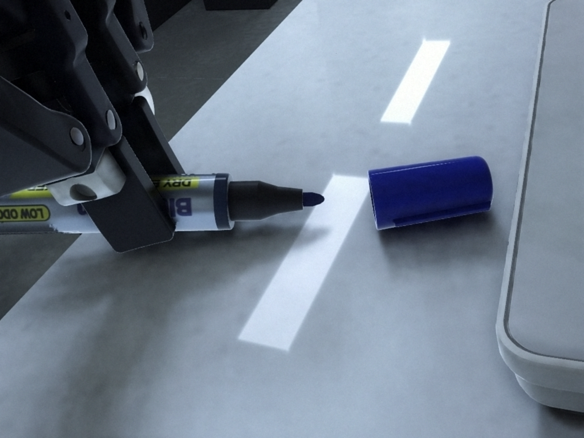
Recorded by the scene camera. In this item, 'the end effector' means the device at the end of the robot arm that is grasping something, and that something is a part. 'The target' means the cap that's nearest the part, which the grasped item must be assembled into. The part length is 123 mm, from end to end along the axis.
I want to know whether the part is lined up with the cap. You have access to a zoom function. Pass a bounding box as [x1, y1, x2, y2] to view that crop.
[240, 80, 410, 250]
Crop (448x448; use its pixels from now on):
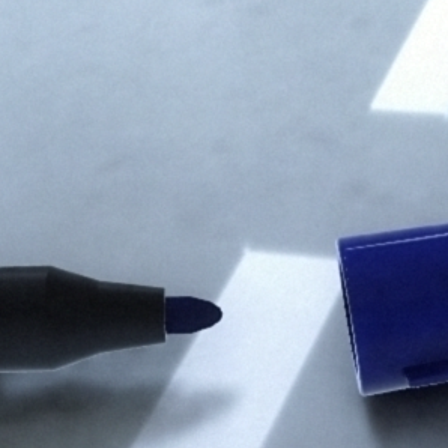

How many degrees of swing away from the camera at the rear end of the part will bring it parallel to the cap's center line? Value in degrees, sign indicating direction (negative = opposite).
1

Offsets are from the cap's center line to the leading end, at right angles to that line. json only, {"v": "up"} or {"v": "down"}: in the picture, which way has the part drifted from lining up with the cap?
{"v": "up"}

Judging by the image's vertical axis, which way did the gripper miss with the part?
Up

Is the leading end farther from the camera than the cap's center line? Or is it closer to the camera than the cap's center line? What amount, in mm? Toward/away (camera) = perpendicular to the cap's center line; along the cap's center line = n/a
Unclear from this view: somewhere between 6.0 mm farther and 26.0 mm farther. A closer look or another angle would help.

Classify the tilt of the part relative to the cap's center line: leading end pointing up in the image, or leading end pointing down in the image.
Down

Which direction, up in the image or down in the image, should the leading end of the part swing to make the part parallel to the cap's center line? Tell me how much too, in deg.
Up, 8°

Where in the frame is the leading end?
(223, 314)

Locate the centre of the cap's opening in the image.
(348, 317)

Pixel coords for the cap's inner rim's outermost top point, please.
(338, 259)

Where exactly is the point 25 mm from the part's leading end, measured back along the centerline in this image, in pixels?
(19, 319)

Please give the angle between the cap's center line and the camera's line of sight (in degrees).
88°

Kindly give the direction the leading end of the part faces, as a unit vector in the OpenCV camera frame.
[1.00, -0.02, -0.07]

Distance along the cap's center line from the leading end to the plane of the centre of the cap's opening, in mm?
14.6 mm

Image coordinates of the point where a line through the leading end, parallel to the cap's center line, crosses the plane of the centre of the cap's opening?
(342, 294)
